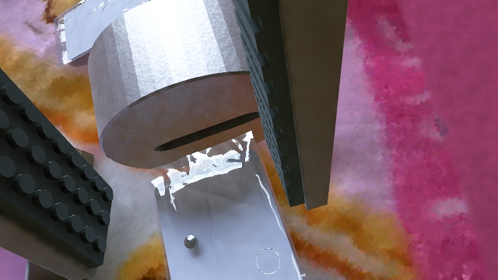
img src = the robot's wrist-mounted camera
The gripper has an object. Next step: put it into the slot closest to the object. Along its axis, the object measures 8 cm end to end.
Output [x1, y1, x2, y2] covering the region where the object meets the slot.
[60, 0, 340, 280]
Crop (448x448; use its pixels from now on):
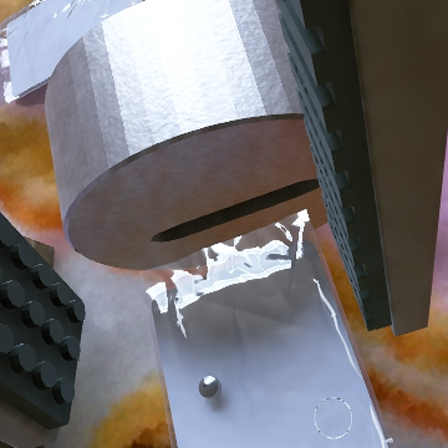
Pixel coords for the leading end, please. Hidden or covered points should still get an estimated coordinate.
(222, 240)
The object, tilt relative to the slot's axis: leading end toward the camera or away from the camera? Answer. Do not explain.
Away
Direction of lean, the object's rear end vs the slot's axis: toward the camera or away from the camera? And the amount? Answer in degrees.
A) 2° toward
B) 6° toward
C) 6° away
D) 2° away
B
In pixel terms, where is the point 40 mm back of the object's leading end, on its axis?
(274, 438)
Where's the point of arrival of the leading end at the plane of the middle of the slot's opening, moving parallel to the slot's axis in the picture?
(216, 217)
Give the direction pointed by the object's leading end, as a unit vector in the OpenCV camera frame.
[-0.30, -0.86, 0.42]
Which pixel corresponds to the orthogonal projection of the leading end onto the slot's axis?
(243, 234)
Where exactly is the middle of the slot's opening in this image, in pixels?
(237, 211)
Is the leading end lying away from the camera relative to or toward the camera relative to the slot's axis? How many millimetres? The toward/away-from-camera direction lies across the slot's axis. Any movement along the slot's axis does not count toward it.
0 mm
